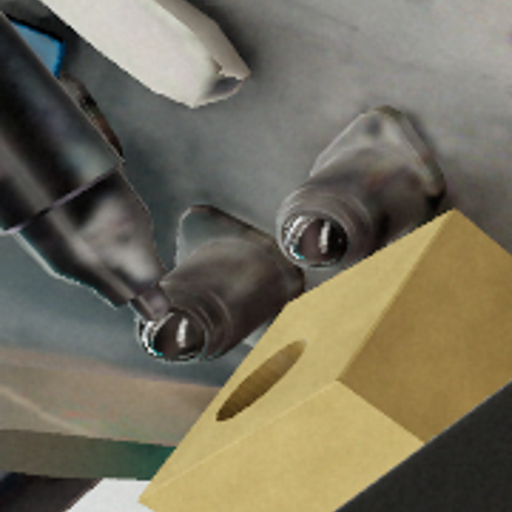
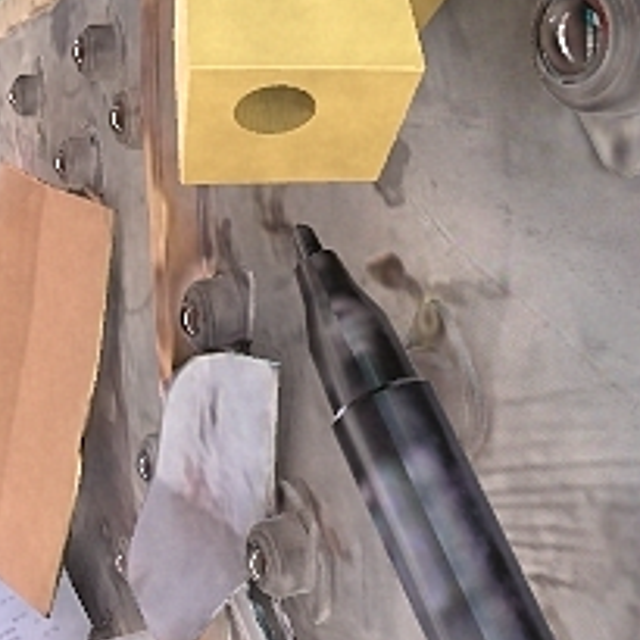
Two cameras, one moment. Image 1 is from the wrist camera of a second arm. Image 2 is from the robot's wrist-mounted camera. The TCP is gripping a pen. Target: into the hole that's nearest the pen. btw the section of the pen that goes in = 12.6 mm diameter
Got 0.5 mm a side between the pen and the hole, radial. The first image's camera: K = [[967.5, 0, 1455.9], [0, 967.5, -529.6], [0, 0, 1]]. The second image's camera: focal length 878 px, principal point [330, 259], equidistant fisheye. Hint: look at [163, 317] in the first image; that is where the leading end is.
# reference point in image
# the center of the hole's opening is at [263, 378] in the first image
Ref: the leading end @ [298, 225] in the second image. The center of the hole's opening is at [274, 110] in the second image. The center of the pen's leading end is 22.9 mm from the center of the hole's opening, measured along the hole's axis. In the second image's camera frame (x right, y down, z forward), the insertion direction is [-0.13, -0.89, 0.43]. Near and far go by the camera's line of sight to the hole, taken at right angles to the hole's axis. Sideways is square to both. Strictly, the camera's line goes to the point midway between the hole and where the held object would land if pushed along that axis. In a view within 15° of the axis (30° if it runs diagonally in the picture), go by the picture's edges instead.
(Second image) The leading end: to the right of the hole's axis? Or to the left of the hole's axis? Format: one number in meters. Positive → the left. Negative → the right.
-0.001
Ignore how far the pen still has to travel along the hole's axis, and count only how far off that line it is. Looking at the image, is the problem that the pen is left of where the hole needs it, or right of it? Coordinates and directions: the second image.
It's right of it.
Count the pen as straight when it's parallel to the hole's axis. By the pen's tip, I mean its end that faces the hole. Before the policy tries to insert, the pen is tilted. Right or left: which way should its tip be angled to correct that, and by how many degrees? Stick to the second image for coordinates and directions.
Right, 15 degrees
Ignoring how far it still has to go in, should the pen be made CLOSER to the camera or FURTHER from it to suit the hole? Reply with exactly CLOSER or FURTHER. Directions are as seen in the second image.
FURTHER
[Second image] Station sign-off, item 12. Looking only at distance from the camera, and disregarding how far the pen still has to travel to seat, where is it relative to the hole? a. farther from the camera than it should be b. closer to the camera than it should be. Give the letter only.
b
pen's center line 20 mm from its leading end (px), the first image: [98, 239]
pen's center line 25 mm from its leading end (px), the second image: [365, 371]
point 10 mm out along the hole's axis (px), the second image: [281, 161]
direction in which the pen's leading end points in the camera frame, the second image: [-0.39, -0.82, 0.42]
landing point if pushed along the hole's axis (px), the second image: [282, 102]
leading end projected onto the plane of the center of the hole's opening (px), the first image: [254, 380]
